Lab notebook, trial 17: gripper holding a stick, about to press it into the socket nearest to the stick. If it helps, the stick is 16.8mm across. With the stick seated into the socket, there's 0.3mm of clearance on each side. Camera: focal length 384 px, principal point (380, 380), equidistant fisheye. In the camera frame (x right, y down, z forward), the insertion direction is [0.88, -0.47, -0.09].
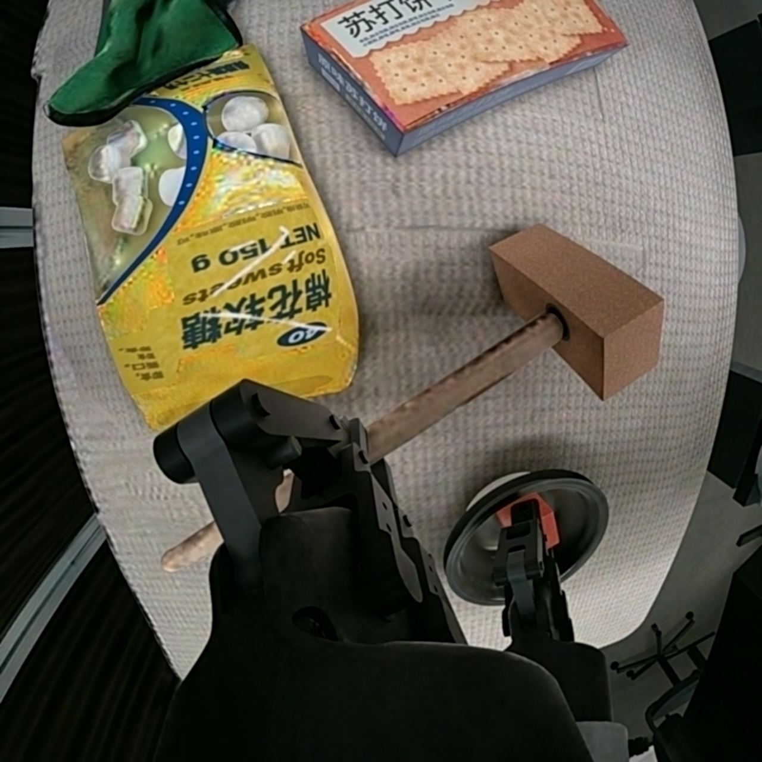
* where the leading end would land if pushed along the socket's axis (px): (557, 322)
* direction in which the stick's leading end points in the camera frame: [0.85, -0.53, 0.08]
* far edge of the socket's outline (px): (552, 325)
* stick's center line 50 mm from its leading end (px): (479, 374)
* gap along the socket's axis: 1 mm
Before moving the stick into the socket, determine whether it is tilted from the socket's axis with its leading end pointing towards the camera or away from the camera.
away
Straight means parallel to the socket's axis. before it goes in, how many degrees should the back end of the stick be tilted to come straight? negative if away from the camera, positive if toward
-9°
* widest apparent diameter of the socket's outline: 34 px
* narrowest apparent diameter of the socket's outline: 13 px
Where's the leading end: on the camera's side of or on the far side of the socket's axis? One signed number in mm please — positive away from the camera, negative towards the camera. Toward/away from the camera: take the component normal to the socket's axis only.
0
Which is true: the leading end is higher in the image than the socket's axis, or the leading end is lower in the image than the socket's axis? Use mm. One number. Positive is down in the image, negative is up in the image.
0
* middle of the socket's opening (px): (557, 322)
